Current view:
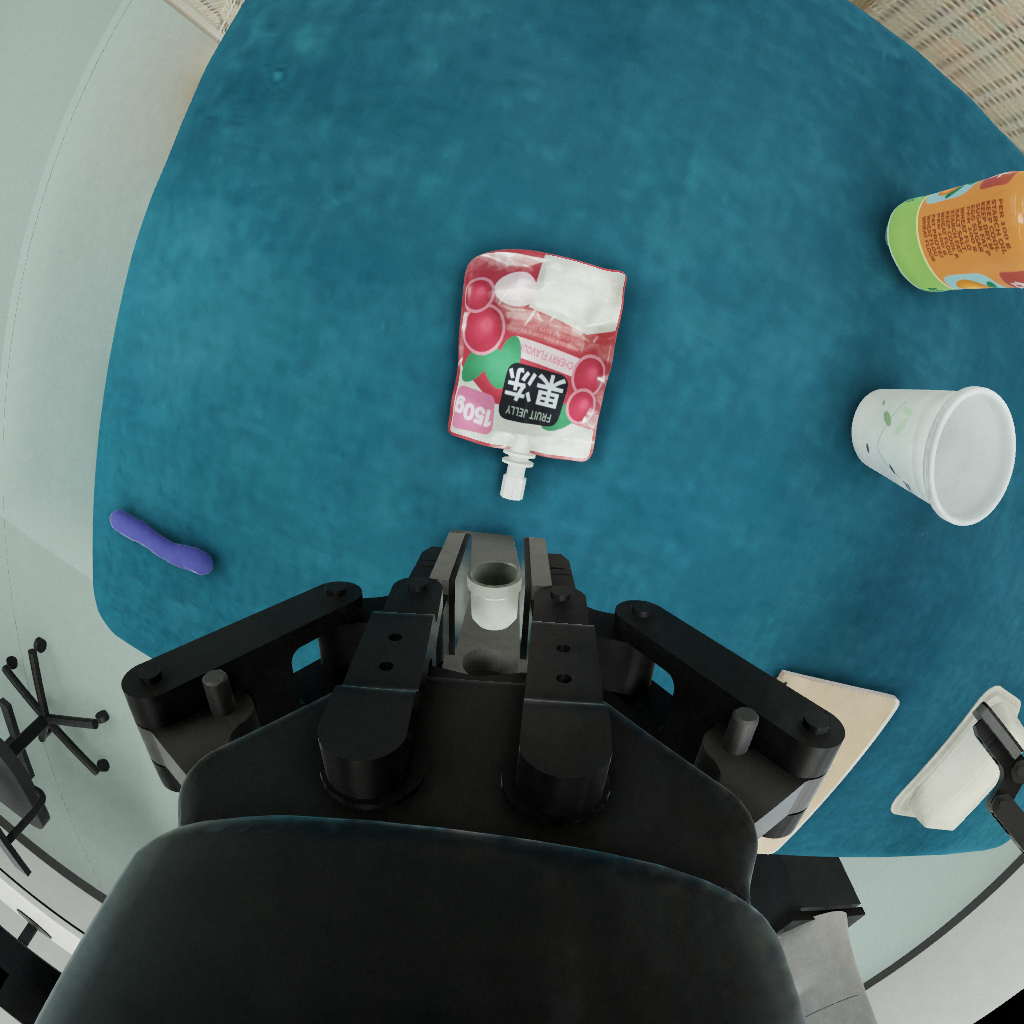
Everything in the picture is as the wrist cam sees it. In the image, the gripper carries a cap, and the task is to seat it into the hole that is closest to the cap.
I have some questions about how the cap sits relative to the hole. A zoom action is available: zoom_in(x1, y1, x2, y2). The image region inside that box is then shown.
zoom_in(360, 540, 590, 770)
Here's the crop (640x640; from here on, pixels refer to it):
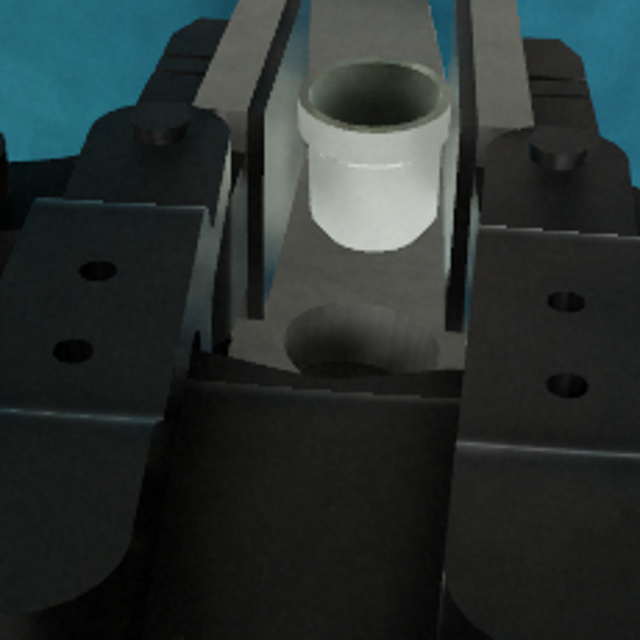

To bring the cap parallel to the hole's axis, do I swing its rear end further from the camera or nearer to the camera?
further

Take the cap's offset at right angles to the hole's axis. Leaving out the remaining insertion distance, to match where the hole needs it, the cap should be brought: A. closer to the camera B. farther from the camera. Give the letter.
B

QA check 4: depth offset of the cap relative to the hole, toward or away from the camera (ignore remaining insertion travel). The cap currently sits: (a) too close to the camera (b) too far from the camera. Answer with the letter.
a
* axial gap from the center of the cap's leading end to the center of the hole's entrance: 26 mm
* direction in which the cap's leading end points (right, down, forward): [-0.03, 0.92, 0.38]
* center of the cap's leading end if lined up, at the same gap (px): (389, 175)

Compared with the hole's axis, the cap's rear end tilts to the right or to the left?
left

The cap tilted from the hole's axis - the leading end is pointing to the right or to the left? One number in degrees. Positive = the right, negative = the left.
+6
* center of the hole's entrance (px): (362, 347)
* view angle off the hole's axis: 55°
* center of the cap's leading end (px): (373, 221)
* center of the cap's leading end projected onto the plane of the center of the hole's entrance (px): (346, 398)
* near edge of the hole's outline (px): (355, 395)
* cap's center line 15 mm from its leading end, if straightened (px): (391, 104)
